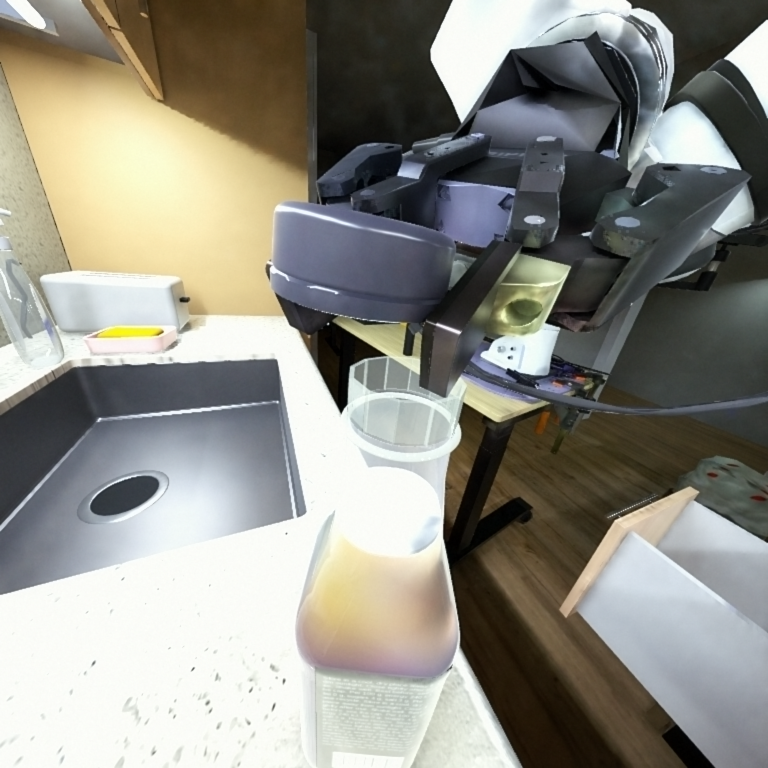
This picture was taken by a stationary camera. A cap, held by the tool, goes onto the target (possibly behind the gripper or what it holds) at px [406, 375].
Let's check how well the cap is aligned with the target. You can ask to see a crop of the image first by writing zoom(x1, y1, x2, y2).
zoom(150, 120, 530, 500)
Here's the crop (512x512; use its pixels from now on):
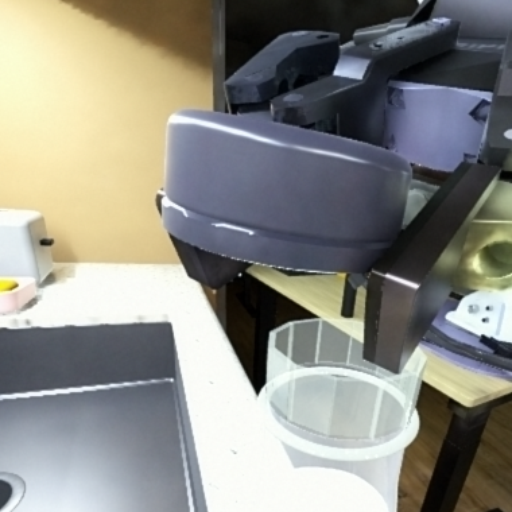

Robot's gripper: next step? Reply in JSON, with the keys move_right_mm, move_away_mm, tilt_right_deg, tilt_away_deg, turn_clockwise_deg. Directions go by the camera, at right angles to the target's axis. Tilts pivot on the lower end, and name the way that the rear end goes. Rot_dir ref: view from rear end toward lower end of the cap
{"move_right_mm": 14.1, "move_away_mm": 7.5, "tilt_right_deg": -5, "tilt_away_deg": 4, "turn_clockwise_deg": 0}

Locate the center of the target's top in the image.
(345, 344)

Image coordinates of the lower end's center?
(285, 238)

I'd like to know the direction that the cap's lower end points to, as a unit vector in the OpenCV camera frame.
[-0.17, 0.87, 0.46]

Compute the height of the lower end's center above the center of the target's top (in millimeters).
22.1

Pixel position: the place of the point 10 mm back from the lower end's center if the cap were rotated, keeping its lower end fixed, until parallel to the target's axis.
(289, 176)

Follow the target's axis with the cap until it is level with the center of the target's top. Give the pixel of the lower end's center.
(278, 351)
